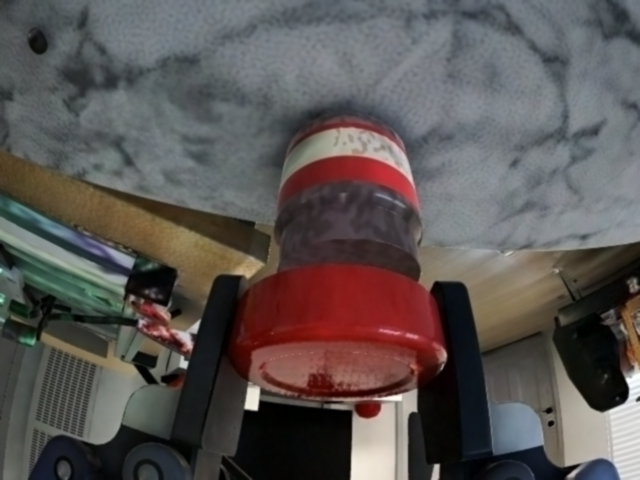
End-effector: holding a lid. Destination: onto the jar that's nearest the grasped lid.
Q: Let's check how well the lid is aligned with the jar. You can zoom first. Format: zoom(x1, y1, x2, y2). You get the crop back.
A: zoom(140, 60, 530, 450)
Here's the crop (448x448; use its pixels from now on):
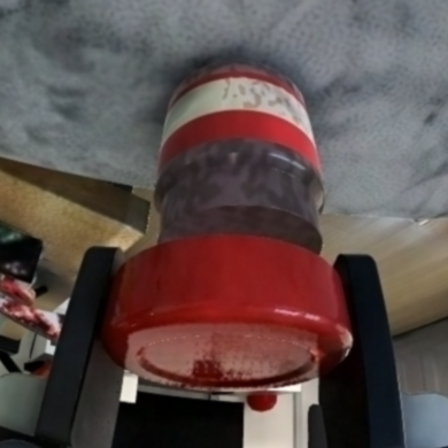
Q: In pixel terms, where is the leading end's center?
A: (227, 303)
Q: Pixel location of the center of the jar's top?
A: (240, 253)
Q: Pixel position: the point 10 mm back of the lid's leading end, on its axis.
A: (226, 352)
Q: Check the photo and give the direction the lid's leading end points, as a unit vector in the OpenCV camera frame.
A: [0.05, -0.74, 0.67]
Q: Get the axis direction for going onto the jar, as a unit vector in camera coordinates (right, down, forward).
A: [0.05, -0.82, 0.58]
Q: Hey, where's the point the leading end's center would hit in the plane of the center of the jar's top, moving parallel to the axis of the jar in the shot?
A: (228, 230)
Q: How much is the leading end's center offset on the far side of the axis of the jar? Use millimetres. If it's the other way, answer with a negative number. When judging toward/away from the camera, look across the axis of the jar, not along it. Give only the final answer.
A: -10.6
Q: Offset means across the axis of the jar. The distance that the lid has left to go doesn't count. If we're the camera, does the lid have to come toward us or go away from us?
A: away from us
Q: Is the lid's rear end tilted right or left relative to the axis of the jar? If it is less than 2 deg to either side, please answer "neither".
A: neither
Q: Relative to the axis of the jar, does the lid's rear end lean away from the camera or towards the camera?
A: towards
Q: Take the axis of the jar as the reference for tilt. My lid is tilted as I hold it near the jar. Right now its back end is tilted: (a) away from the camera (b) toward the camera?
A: b
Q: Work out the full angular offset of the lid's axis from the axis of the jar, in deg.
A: 7 deg
